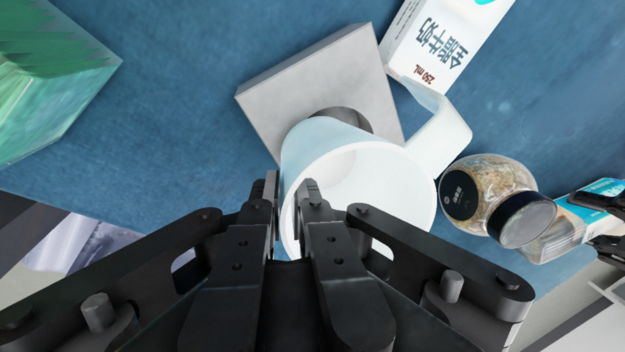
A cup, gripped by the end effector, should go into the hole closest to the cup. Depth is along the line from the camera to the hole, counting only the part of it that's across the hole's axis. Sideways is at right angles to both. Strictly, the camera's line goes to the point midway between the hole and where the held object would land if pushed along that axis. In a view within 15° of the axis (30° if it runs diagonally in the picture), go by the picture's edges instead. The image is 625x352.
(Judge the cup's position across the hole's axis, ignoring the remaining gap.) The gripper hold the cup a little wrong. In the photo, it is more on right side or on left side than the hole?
Left side
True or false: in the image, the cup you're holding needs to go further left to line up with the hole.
False
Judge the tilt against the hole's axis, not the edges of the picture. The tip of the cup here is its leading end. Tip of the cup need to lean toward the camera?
Yes
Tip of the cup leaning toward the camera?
No
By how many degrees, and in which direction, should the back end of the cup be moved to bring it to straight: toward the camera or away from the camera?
6°, away from the camera
